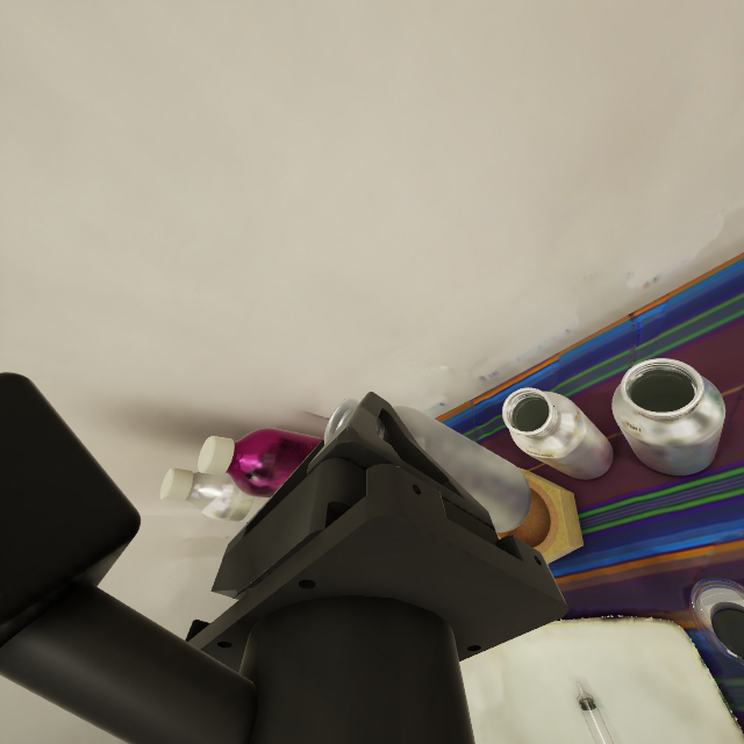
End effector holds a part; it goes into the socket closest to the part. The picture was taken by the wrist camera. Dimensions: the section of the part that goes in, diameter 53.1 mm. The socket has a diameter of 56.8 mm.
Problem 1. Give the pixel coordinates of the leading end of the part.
x=497, y=494
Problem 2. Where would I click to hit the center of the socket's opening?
x=517, y=514
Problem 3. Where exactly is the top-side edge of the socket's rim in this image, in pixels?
x=516, y=483
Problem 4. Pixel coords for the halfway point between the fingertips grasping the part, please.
x=359, y=417
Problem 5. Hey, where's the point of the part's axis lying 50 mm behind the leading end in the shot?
x=458, y=478
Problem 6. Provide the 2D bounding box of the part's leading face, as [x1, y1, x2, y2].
[467, 460, 532, 532]
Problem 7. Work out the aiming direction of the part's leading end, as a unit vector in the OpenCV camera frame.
[0.74, 0.43, 0.52]
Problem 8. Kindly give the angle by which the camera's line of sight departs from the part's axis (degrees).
31 deg
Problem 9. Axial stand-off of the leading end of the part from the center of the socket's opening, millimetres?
Hard to tell at this size: probably 67 to 104 mm. A closer look would help.
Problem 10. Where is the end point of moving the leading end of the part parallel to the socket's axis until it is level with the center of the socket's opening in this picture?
x=536, y=501
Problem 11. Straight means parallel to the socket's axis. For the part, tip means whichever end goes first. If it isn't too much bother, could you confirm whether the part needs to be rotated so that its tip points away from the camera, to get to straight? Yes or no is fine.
Yes
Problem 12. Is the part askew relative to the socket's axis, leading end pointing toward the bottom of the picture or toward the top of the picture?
Down
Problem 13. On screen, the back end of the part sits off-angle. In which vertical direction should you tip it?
Down
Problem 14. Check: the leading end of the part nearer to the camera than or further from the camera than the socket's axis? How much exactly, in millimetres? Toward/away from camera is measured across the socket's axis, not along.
Nearer, 17.7 mm
